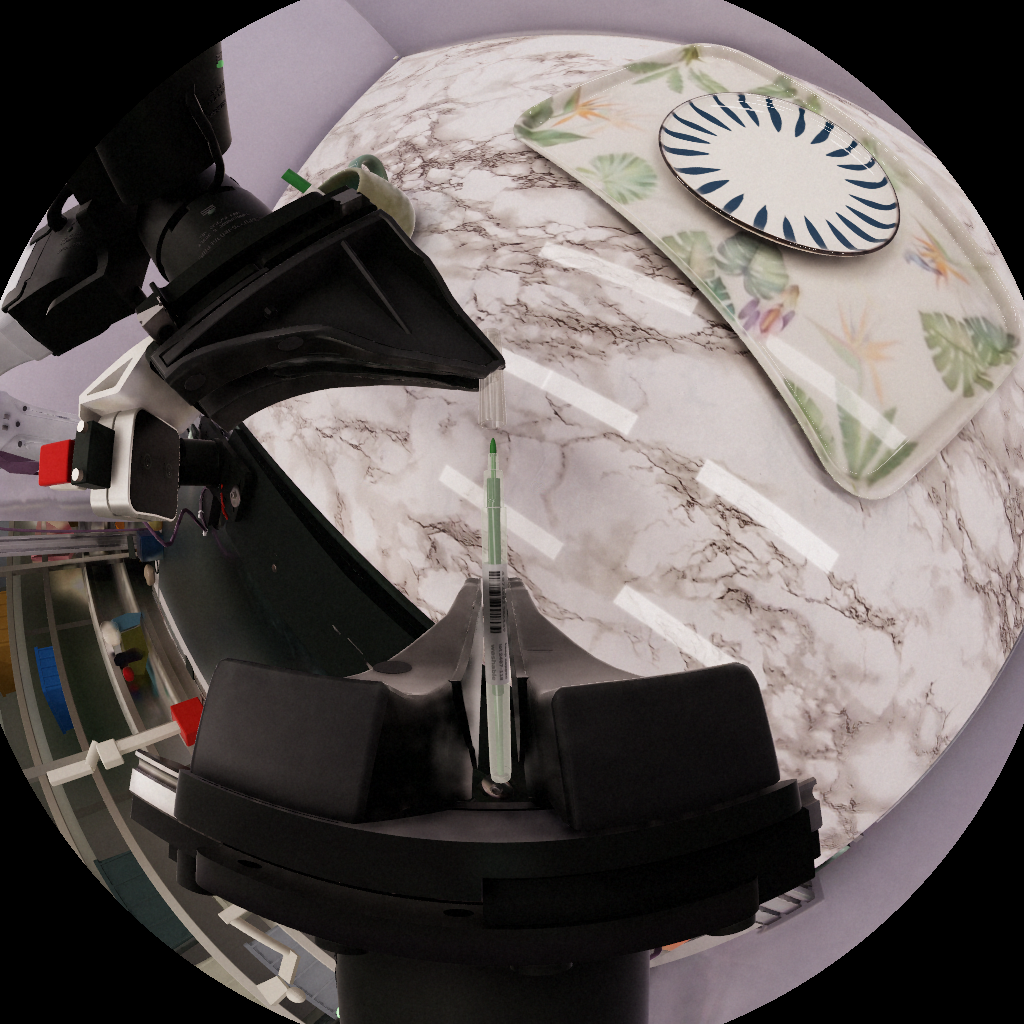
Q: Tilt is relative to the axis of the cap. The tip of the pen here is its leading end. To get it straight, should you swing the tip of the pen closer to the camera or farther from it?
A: farther

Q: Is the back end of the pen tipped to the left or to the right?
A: left

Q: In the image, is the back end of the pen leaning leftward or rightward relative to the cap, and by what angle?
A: Leftward, 2°

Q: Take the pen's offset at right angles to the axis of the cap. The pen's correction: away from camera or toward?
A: Toward the camera.
